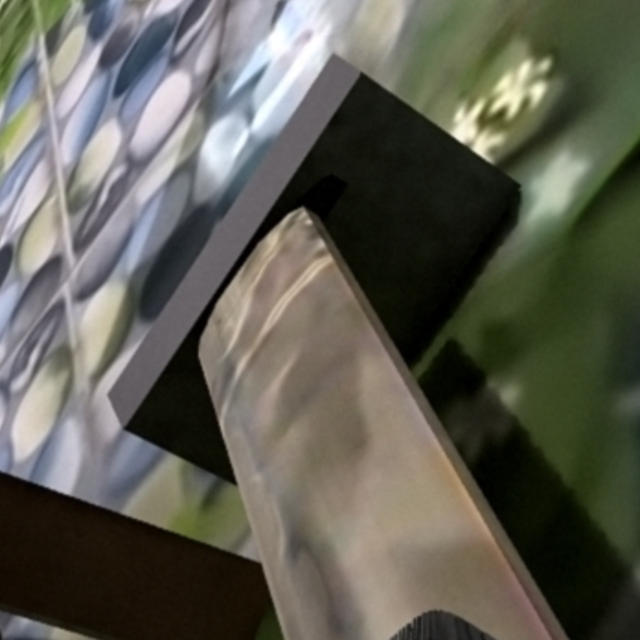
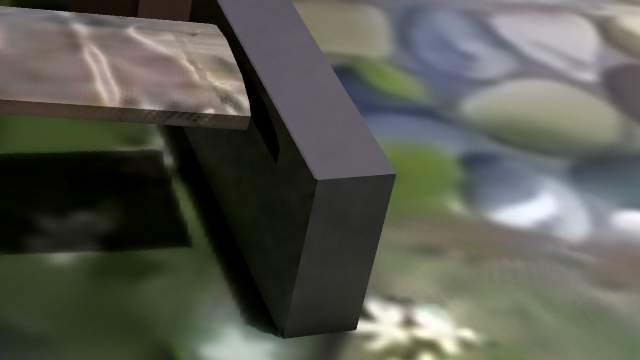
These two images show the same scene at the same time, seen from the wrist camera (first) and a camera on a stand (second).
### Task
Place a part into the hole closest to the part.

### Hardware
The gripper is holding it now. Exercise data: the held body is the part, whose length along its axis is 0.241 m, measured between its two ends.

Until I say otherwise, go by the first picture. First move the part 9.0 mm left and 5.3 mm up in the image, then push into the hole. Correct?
No. That move goes the wrong way. Tilt the part's rear end 7 degrees right, pivoting on its leading end. Shift the part 9.0 mm right and 5.3 mm up in the image. Then slide it straight in.
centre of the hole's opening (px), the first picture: (280, 253)
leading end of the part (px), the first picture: (251, 282)
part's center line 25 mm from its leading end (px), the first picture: (266, 317)
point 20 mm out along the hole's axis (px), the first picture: (303, 279)
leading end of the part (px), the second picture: (230, 69)
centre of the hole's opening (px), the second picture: (252, 99)
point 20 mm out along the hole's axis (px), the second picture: (184, 103)
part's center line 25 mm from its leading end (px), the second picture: (145, 63)
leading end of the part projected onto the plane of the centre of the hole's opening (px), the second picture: (244, 68)
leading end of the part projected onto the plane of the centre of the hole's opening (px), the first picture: (247, 276)
